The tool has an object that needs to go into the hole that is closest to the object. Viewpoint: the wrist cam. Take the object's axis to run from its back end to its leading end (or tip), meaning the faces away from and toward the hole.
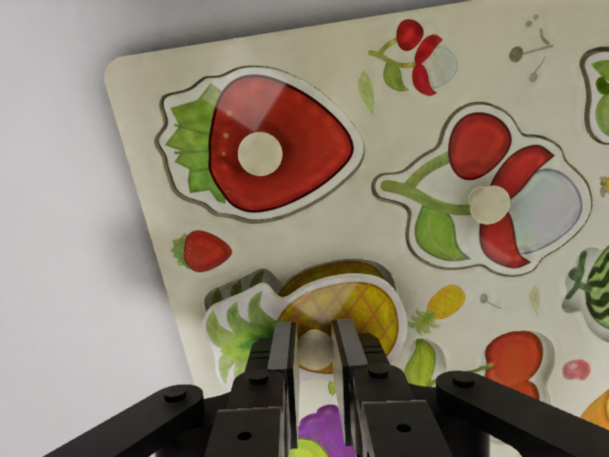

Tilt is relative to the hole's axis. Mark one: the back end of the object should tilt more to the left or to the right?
right
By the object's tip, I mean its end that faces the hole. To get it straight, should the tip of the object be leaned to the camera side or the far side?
Lean it 12° to the camera side.
